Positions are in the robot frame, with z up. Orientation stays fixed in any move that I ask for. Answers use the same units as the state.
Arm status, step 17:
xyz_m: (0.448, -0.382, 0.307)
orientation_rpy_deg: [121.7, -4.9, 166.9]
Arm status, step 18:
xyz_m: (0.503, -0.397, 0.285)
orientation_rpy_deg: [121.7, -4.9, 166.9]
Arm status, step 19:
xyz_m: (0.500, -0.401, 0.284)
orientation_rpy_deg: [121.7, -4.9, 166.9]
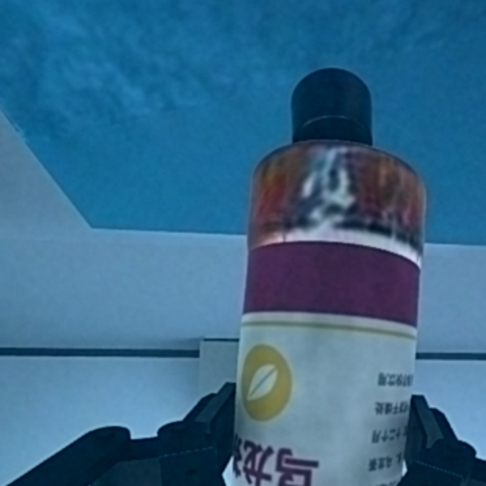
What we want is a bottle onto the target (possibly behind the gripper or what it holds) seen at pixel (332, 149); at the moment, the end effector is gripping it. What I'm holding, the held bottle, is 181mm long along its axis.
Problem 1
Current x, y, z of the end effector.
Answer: (0.500, -0.401, 0.284)
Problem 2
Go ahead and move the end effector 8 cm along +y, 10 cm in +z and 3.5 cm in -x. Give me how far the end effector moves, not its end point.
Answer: (-0.035, 0.080, 0.100)
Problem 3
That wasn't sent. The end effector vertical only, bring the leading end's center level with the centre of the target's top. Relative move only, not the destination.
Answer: (0.000, 0.000, -0.014)
